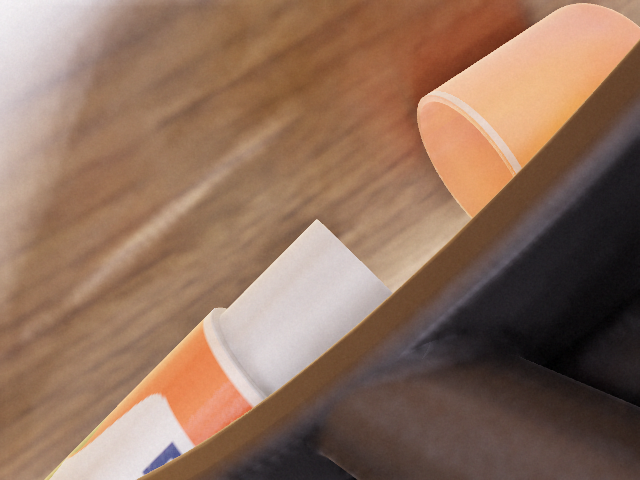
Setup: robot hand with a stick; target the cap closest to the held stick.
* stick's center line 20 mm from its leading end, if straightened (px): (255, 368)
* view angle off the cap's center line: 70.6°
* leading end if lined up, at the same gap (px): (355, 254)

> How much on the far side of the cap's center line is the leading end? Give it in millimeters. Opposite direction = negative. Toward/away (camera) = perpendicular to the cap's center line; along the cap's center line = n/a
-7.6

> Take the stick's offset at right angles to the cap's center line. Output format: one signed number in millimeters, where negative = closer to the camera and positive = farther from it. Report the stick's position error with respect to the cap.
-7.6

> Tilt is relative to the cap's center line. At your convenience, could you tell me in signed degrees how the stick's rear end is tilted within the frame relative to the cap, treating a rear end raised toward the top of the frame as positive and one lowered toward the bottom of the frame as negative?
-10.9°

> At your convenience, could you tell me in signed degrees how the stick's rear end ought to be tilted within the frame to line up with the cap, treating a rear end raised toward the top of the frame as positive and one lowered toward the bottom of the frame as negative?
+10.9°
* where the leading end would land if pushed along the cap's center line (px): (509, 195)
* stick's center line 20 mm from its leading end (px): (275, 389)
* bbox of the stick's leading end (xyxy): [316, 218, 448, 349]
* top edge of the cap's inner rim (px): (421, 107)
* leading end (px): (381, 282)

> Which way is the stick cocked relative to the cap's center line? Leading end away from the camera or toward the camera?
toward

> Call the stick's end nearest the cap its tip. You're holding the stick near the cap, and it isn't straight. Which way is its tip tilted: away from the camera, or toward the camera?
toward
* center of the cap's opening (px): (471, 175)
